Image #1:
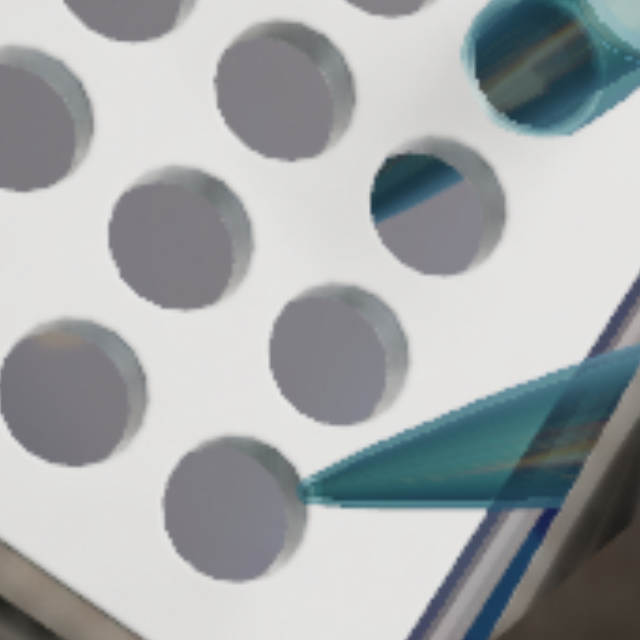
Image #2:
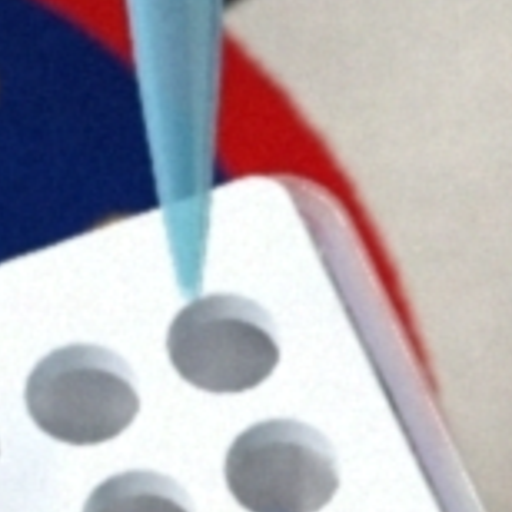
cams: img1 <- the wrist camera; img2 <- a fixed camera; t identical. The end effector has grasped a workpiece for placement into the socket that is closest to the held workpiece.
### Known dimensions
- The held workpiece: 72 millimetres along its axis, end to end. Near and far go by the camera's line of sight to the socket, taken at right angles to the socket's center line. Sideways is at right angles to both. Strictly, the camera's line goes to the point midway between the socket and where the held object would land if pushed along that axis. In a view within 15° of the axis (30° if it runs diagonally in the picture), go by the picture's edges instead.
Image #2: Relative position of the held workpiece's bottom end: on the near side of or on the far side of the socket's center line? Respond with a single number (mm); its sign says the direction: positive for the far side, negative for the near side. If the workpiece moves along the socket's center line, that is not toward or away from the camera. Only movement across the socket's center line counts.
+1.3

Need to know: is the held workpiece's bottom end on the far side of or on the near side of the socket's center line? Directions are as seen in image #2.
Far side

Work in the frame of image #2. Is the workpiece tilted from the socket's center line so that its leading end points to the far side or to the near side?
Near side

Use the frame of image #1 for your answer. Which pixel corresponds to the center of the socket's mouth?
(235, 508)

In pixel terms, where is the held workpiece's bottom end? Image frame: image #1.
(309, 491)

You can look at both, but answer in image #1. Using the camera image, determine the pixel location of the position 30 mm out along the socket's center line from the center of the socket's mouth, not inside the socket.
(410, 415)

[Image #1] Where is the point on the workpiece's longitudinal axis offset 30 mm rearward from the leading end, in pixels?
(545, 443)

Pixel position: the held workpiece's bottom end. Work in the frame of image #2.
(190, 293)

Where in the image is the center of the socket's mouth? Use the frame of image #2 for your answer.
(225, 342)

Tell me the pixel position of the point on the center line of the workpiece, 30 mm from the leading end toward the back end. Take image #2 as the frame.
(177, 28)

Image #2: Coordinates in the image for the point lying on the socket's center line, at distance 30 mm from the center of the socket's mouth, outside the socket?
(223, 122)

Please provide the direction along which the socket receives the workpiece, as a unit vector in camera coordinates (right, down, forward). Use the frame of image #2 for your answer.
[-0.03, 0.47, 0.88]

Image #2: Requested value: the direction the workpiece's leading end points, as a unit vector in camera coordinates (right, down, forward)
[-0.01, 0.56, 0.83]

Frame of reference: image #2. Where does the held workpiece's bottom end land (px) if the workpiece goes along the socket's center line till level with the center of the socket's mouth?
(190, 326)

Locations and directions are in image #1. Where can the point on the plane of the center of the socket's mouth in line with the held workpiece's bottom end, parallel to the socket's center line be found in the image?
(284, 504)
